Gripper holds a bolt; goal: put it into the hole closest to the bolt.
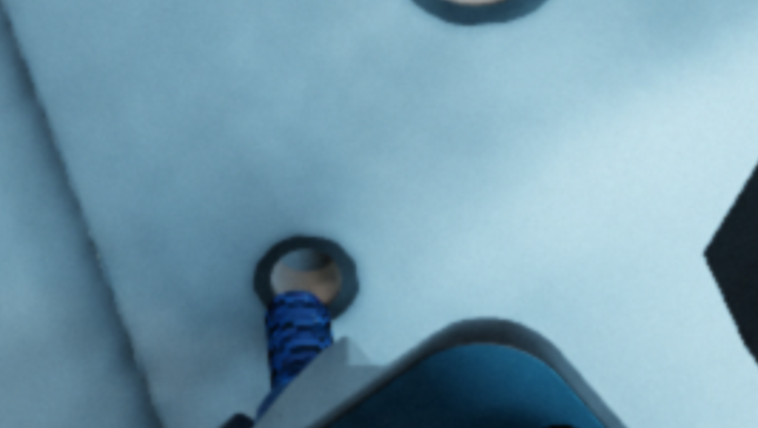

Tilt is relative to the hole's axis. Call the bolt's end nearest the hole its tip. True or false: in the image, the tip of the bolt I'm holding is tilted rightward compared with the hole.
False
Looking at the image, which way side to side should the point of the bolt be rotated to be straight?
Right
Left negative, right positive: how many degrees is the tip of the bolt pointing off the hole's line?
-4°
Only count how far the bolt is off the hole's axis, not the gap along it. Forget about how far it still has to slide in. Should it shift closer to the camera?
Yes
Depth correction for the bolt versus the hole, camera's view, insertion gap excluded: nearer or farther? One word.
nearer
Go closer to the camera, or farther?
Closer.
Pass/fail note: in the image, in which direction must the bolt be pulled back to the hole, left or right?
Right
